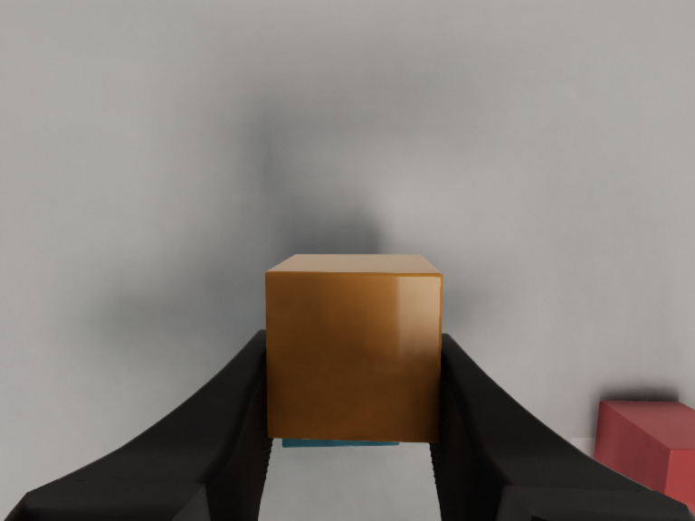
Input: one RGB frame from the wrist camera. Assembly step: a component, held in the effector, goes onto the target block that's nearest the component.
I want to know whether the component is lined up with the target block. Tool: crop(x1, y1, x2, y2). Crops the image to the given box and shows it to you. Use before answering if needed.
crop(100, 90, 530, 520)
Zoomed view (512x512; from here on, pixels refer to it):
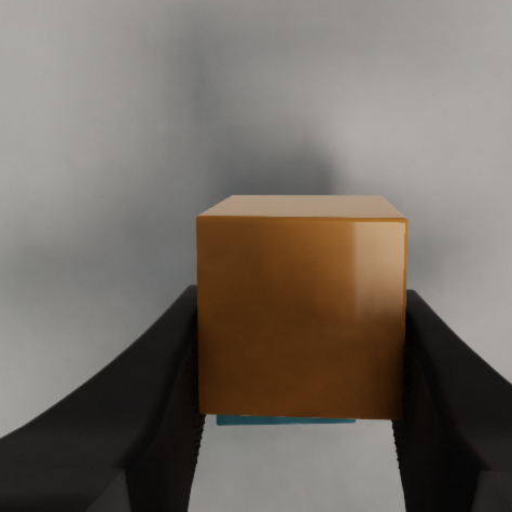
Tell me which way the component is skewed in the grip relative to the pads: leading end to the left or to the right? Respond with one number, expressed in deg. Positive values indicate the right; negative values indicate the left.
2
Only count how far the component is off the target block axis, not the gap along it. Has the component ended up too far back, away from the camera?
No
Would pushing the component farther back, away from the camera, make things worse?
No
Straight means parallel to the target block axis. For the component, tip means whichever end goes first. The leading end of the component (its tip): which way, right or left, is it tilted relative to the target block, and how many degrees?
Right, 7°
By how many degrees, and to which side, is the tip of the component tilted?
7° to the right
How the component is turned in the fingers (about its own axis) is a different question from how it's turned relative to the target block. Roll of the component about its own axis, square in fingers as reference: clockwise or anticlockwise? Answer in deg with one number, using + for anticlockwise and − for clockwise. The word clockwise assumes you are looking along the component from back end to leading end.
1
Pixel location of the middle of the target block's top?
[288, 358]
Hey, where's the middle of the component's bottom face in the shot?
[305, 268]
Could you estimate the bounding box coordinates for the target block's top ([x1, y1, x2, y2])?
[214, 288, 363, 428]
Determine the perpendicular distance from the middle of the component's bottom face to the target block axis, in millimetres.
26.9
